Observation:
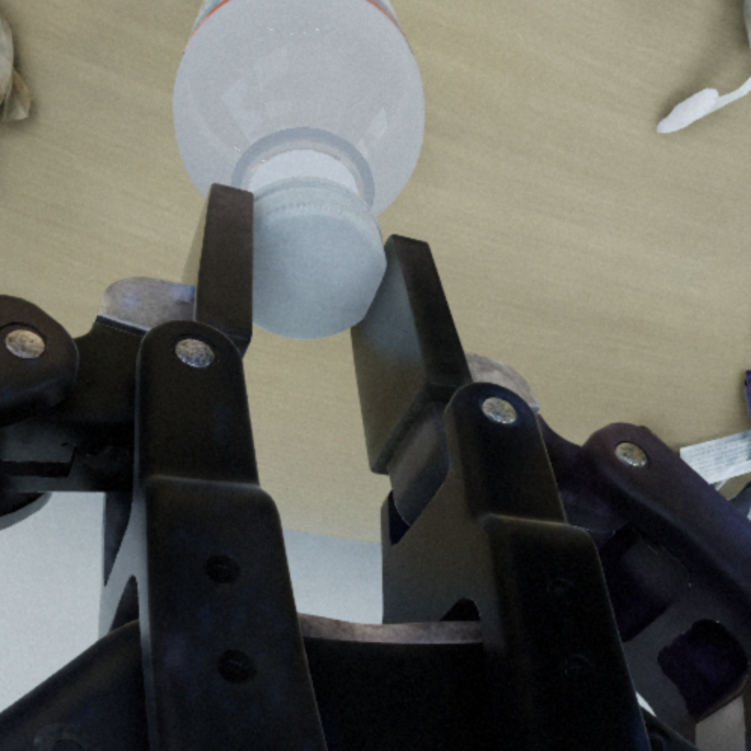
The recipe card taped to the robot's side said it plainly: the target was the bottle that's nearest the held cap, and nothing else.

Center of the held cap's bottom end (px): (303, 245)
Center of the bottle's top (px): (303, 223)
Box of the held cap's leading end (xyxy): [225, 175, 380, 308]
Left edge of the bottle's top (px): (244, 225)
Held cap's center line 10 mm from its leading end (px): (307, 274)
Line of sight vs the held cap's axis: 30 degrees
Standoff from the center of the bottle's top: 7.5 mm
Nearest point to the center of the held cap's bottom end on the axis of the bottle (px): (304, 246)
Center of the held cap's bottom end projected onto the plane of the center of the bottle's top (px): (302, 223)
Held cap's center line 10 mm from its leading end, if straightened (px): (305, 279)
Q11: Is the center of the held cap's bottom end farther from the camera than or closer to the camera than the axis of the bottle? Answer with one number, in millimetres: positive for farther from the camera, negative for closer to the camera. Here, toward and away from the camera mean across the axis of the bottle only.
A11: -0.2
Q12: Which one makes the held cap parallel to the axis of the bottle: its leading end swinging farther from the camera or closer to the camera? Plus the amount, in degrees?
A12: Closer, 5 degrees
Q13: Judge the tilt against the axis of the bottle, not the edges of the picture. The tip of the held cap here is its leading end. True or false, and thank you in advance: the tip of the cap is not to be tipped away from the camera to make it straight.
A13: True
